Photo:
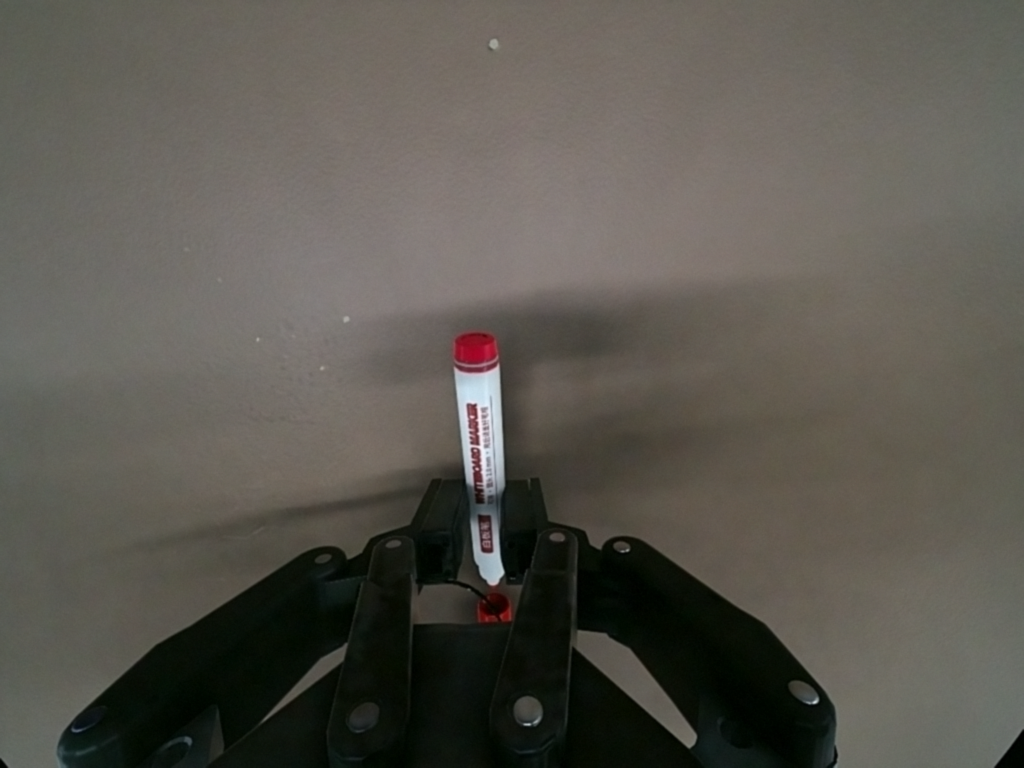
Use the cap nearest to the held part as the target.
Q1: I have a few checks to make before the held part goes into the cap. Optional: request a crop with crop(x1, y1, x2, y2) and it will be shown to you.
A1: crop(430, 520, 560, 650)
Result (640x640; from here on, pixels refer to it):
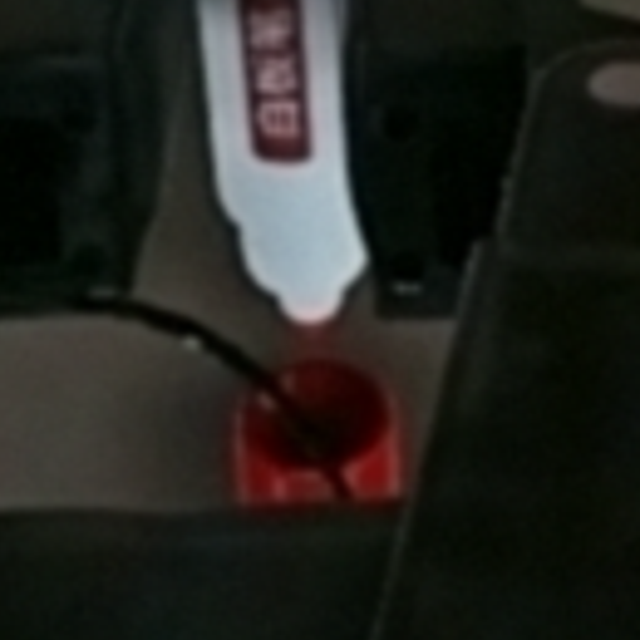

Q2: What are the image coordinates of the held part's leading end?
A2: (313, 329)

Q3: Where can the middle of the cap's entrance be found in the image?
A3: (315, 414)

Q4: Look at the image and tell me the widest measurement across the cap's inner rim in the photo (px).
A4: 131 px

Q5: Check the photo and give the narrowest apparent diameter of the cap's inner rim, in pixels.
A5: 99 px

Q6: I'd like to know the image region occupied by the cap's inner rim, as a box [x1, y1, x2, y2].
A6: [250, 366, 380, 465]

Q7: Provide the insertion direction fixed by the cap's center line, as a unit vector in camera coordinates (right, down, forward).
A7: [0.02, 0.98, 0.22]

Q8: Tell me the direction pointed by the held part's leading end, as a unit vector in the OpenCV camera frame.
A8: [0.03, 0.88, 0.47]

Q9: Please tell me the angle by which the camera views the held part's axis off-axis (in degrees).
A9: 35°

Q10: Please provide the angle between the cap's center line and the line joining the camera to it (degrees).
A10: 48°

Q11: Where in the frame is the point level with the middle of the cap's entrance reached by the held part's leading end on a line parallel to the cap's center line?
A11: (316, 403)

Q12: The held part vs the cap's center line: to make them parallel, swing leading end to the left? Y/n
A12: Yes

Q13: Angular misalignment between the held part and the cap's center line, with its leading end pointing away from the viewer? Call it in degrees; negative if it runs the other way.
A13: 15

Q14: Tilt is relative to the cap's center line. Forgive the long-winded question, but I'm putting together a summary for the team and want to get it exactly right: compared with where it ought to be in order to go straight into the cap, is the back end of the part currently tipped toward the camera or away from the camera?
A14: Toward
